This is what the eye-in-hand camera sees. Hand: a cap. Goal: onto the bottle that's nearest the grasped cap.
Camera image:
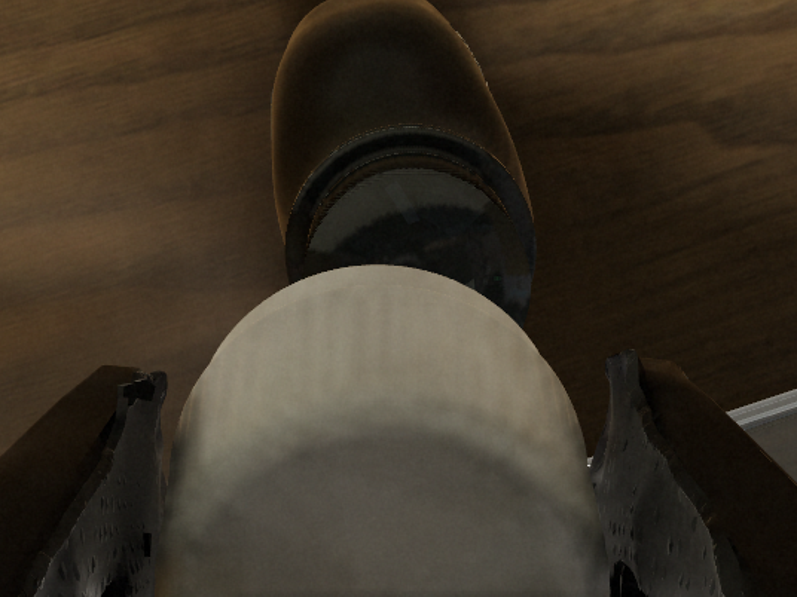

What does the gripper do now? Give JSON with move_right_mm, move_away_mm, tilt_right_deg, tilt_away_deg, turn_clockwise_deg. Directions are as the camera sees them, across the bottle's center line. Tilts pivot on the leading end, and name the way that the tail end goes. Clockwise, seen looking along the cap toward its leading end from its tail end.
{"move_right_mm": 4.7, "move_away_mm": -1.6, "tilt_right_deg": 0, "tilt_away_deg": -8, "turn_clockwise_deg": 0}
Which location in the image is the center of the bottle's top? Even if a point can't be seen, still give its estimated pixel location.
(416, 287)
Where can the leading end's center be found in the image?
(376, 433)
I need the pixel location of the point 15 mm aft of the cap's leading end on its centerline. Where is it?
(381, 549)
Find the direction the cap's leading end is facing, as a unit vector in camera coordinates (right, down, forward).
[0.00, -0.22, 0.98]
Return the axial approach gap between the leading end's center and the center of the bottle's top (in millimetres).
33.4 mm
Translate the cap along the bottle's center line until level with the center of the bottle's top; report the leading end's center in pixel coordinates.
(372, 306)
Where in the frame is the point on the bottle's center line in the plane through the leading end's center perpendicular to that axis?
(434, 408)
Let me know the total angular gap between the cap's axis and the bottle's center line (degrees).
8 deg
